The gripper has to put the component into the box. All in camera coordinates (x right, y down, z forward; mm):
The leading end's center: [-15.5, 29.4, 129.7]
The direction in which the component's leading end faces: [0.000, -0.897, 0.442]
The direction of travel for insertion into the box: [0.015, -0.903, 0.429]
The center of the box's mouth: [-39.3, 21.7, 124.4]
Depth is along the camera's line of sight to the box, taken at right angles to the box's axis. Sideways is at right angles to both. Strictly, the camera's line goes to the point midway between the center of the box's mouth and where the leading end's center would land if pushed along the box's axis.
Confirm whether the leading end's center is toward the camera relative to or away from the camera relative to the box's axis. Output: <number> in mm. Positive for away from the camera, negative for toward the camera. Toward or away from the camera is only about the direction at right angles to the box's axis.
2.8
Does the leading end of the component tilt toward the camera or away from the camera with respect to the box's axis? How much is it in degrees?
away, 1 deg
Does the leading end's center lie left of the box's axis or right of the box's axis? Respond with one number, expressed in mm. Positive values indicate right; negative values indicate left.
25.1
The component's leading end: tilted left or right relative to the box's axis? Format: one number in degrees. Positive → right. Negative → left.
-1
